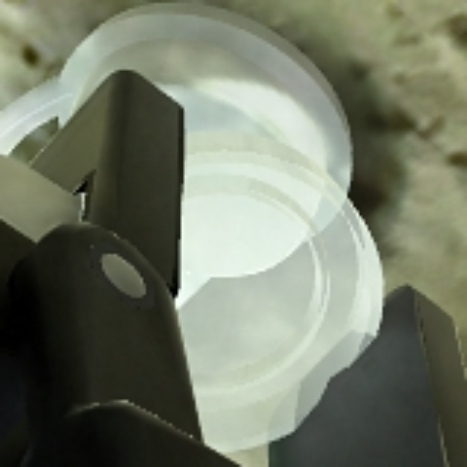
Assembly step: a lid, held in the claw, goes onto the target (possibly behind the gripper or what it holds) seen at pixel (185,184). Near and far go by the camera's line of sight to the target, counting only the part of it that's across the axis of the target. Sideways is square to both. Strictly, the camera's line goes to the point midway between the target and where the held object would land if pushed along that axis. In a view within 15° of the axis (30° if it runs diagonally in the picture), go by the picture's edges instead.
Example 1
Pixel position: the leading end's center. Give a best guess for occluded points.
(211, 276)
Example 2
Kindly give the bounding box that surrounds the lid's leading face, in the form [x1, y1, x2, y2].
[51, 129, 366, 414]
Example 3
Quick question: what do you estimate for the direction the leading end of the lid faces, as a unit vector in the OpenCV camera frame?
[-0.18, -0.41, 0.90]
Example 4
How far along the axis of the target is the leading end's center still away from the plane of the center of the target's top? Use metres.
0.010 m
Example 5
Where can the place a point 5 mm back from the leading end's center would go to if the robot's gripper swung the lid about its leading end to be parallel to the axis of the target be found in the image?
(198, 310)
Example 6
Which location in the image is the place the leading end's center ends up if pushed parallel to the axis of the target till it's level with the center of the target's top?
(235, 214)
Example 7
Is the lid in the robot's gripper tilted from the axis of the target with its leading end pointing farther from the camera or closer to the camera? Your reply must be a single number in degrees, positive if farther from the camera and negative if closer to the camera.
+23.6
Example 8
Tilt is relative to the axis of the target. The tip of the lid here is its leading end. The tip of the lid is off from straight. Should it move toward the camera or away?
toward
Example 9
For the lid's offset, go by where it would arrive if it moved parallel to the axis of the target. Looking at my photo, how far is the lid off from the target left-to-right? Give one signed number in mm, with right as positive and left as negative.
+6 mm
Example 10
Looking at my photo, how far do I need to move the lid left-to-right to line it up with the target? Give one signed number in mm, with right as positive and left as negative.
-6 mm
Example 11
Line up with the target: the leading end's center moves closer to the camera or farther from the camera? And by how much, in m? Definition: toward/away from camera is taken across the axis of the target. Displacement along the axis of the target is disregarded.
0.001 m closer
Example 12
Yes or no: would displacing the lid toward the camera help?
Yes
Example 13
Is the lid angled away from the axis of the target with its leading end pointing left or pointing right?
Left
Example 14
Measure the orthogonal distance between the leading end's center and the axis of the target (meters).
0.006
